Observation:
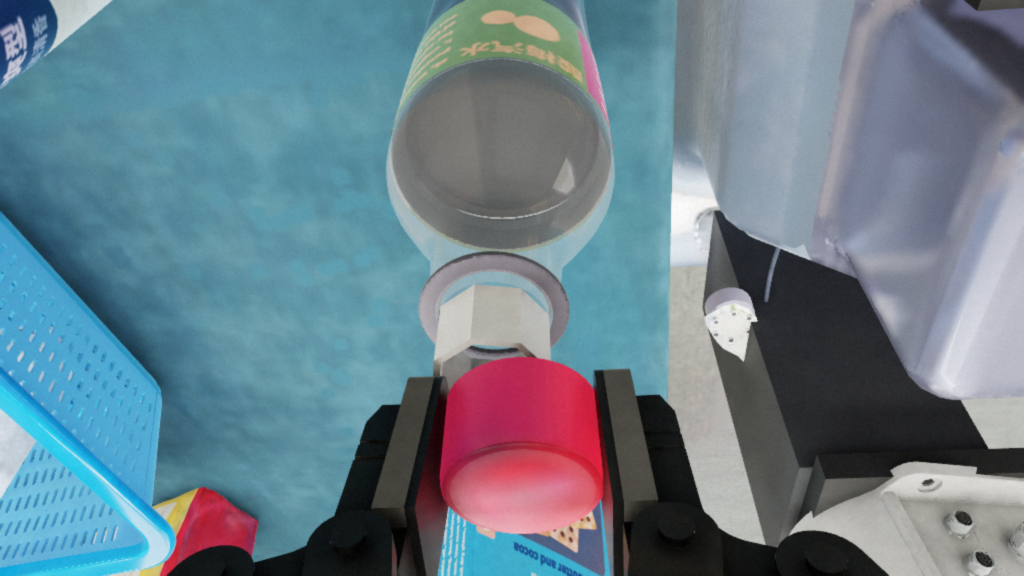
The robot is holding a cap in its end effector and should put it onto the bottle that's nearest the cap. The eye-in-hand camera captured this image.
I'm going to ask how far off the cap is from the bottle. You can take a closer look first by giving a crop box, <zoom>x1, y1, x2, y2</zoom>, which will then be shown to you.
<zoom>340, 230, 670, 560</zoom>
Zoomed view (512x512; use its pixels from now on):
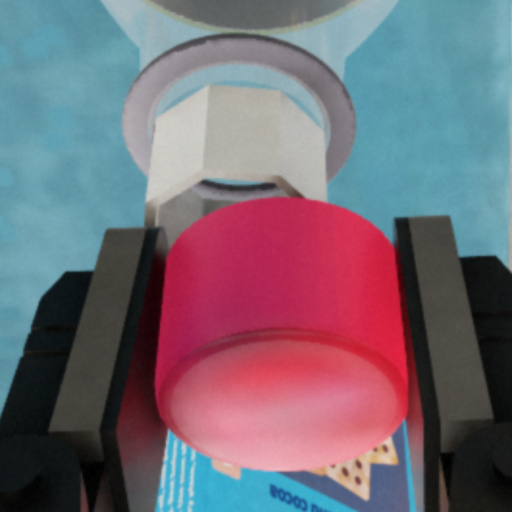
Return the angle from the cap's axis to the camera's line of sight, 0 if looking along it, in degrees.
51
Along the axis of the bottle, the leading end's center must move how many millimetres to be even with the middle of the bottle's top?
3.7 mm
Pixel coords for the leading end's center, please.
(282, 278)
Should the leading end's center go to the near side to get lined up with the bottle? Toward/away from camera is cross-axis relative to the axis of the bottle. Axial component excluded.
yes
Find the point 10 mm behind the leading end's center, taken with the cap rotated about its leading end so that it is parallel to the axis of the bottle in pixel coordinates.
(281, 342)
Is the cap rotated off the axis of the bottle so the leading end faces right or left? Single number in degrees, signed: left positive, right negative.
+1
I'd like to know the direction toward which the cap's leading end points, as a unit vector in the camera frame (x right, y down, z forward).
[0.00, -0.66, 0.75]
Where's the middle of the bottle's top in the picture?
(233, 236)
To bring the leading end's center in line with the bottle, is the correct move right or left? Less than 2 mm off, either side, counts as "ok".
left
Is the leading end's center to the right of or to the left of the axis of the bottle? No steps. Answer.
right
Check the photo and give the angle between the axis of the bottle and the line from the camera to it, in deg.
47
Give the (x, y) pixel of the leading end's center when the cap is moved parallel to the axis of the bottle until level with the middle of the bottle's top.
(282, 256)
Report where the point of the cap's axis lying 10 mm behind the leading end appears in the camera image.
(282, 343)
